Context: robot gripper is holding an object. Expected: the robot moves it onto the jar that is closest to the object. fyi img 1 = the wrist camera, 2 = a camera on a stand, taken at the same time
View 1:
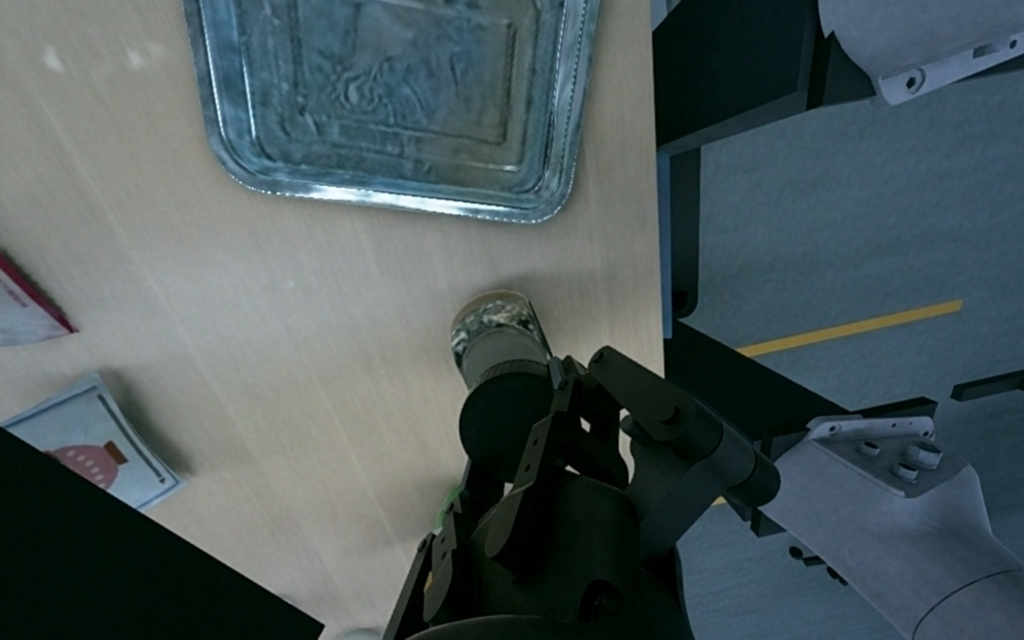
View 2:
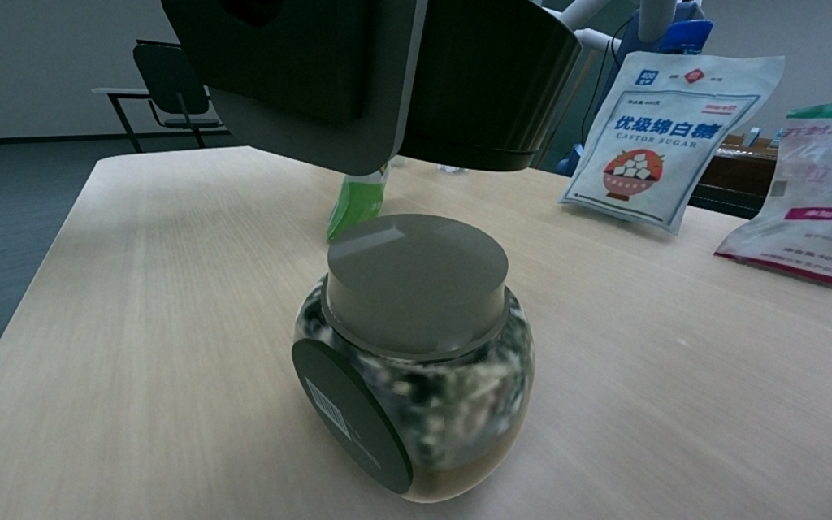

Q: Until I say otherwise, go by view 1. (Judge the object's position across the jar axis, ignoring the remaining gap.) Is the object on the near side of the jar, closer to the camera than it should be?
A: No
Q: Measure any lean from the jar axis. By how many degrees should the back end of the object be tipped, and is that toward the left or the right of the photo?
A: 8°, toward the right.
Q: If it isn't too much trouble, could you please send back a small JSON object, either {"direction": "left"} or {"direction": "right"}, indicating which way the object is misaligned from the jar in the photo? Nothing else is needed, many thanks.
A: {"direction": "right"}
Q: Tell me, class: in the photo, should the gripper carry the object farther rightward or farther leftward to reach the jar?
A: It should carry it farther leftward.
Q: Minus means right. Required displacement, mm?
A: 6 mm
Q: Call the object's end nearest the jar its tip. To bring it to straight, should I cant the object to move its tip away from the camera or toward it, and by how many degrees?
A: Tip toward the camera, 9°
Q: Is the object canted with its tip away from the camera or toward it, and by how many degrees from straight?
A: Tip away from the camera, 9°
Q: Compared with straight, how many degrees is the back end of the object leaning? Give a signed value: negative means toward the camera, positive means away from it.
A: -9°
